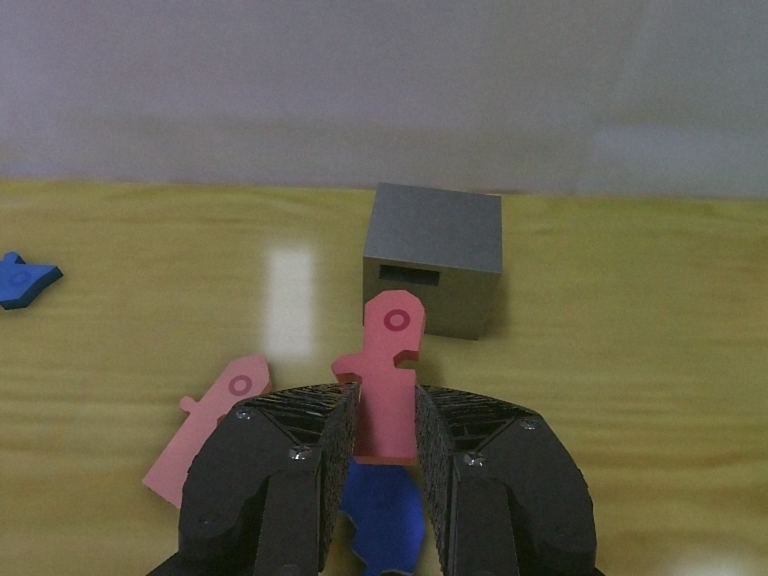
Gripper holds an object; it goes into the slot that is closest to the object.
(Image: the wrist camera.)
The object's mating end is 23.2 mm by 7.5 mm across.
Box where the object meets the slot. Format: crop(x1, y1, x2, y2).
crop(270, 170, 580, 480)
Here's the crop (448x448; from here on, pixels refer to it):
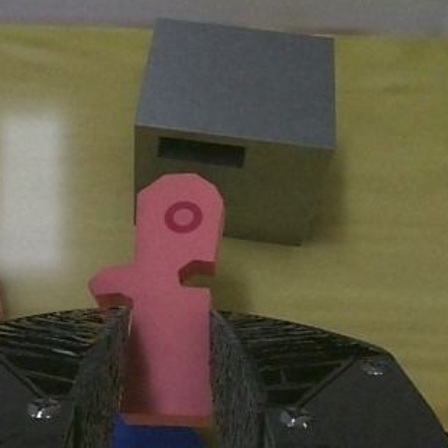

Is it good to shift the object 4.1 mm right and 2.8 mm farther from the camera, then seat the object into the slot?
Not yet. Swing the object's rear end 3° left, pivoting on its leading end. Roll it 9° clockwise, as seen from its rear end. Then make that move, and push it straight in.

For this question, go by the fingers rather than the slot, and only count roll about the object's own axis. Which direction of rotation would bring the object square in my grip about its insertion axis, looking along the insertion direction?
Clockwise

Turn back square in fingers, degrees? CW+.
+8°

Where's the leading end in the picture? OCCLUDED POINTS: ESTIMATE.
(182, 181)

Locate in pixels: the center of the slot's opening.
(201, 152)

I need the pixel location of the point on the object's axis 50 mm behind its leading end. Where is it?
(169, 353)

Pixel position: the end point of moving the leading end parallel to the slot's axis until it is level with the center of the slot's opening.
(187, 144)

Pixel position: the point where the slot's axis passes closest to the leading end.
(196, 189)
